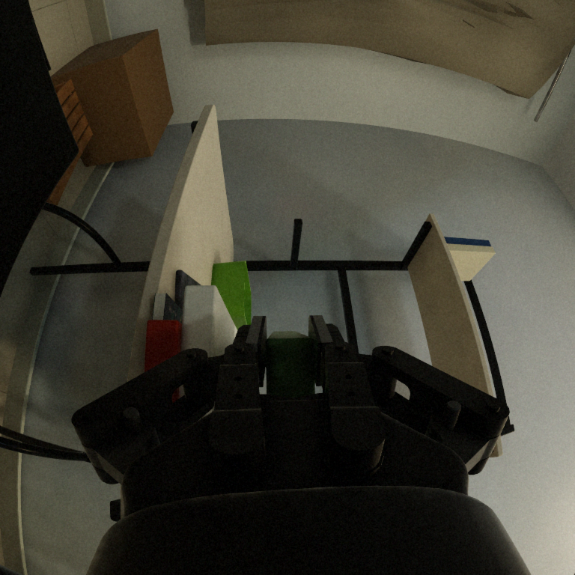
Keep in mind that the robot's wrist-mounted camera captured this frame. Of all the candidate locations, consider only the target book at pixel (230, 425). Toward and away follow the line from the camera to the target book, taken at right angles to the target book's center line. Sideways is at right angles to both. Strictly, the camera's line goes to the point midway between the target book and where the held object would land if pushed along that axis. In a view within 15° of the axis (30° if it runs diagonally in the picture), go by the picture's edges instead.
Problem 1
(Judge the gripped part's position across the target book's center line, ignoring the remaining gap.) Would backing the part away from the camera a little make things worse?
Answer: No
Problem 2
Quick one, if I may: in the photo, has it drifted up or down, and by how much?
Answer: Down, 22.0 mm
